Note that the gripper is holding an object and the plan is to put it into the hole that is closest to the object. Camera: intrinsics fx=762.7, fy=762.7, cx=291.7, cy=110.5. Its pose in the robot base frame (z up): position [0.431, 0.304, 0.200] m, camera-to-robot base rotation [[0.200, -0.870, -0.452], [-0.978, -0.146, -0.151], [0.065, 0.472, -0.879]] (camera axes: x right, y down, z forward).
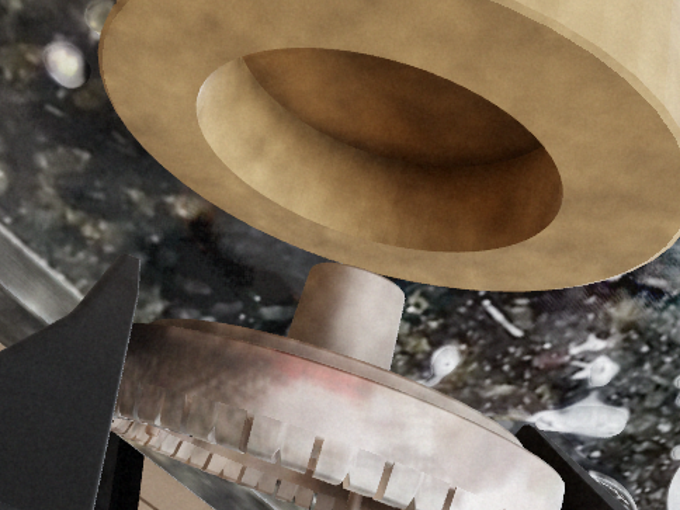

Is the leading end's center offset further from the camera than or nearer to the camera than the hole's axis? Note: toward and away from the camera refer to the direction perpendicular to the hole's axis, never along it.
Further
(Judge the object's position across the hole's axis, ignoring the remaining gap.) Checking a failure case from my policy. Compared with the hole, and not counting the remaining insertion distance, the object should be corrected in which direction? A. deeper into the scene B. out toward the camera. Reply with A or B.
B
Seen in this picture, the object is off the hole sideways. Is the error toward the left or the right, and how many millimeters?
Toward the right, 4 mm
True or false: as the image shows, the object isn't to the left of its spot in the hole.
True
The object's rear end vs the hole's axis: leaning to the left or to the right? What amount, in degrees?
0°
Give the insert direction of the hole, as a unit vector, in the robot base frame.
[0.54, -0.26, -0.80]
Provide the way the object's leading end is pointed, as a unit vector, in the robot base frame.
[0.56, -0.25, -0.79]
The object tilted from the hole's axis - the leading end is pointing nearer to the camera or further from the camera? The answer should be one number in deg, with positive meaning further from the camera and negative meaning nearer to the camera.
-1
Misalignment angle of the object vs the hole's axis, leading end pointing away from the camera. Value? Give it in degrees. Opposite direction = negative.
-1
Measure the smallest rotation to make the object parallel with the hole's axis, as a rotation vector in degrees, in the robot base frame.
[0, 1, -1]
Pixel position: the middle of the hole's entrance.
(369, 166)
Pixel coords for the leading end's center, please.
(357, 282)
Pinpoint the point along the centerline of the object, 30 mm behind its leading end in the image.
(312, 442)
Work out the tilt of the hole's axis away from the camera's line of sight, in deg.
62°
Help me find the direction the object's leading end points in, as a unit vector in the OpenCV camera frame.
[0.30, -0.82, 0.48]
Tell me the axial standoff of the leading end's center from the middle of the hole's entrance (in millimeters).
21 mm
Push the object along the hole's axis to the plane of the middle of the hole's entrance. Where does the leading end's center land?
(383, 191)
